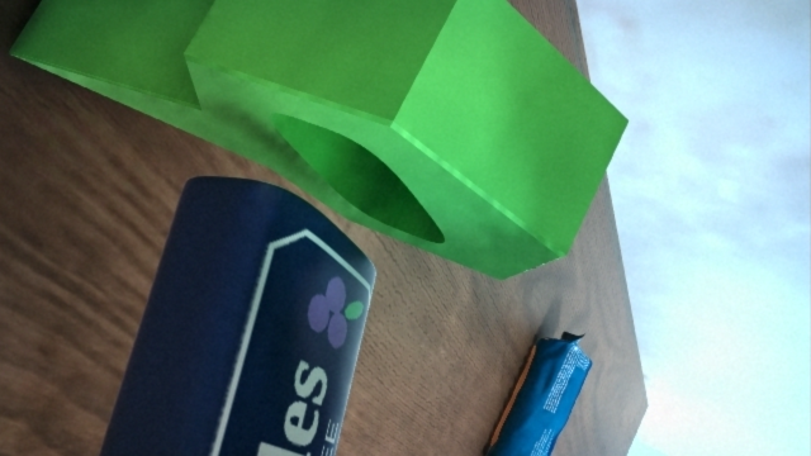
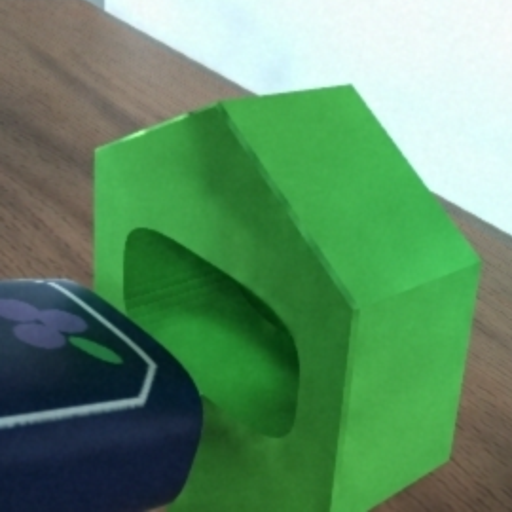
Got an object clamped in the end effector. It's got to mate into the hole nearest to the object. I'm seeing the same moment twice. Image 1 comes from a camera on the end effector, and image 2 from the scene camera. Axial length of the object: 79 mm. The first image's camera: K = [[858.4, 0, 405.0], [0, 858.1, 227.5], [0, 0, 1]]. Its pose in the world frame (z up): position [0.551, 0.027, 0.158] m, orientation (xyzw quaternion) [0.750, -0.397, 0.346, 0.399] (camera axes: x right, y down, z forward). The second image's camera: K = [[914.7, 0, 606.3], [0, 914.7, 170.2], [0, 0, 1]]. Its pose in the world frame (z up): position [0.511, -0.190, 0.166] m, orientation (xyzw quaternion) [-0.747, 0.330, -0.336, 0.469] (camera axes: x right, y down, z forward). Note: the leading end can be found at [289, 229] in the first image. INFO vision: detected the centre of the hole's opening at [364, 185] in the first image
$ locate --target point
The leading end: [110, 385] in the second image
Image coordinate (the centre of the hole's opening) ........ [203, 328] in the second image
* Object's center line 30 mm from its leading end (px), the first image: [238, 421]
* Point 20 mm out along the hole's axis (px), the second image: [59, 378]
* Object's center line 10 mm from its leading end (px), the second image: [36, 395]
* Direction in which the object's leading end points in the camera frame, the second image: [0.49, 0.08, 0.87]
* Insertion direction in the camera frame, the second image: [0.56, -0.18, 0.81]
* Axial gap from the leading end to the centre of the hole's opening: 12 mm
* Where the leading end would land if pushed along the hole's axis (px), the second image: [189, 356]
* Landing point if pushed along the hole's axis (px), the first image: [324, 165]

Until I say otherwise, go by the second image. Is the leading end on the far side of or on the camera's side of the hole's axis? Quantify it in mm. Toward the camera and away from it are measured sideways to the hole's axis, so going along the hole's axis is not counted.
Far side, 6 mm

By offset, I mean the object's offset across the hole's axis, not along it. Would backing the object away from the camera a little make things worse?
Yes

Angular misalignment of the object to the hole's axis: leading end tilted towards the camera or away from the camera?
Away

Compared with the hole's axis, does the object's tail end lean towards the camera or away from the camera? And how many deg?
Towards, 9 degrees
